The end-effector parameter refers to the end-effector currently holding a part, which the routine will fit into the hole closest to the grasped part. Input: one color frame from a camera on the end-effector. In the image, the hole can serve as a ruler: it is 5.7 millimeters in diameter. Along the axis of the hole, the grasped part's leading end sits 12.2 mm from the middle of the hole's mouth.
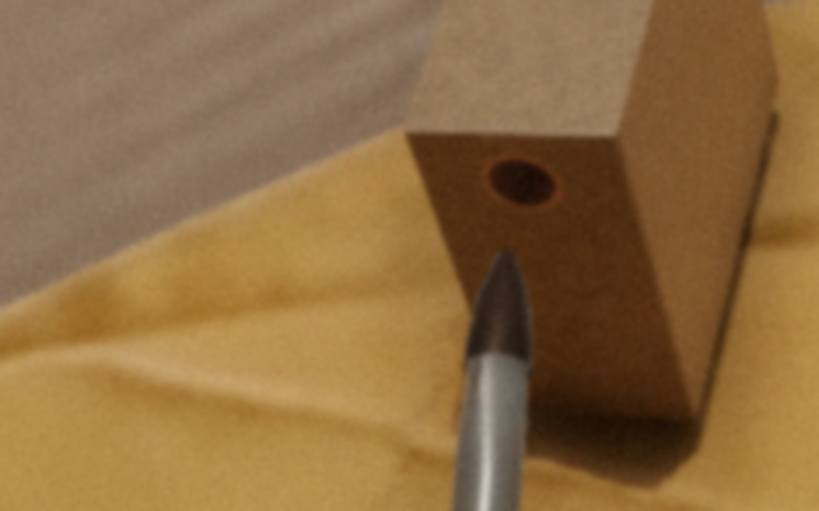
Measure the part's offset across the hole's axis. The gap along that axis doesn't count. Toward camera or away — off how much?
7.0 mm toward the camera.
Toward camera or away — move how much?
7.0 mm away from the camera.
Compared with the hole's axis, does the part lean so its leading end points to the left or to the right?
left
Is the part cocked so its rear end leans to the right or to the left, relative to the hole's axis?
right
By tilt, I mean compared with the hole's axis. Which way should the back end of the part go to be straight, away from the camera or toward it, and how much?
Toward the camera, 4 degrees.
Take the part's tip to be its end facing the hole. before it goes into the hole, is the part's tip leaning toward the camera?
yes
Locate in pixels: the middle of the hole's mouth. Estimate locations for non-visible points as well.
[521, 182]
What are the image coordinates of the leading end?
[506, 253]
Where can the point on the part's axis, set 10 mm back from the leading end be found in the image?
[497, 369]
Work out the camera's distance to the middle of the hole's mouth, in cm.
23.4 cm
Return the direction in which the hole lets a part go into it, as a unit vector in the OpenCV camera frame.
[0.25, -0.85, 0.47]
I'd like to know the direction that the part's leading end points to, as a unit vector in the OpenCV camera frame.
[0.08, -0.91, 0.40]
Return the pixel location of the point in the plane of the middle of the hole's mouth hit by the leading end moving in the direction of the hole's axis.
[543, 130]
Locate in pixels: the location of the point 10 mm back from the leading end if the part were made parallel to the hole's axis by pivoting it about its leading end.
[475, 359]
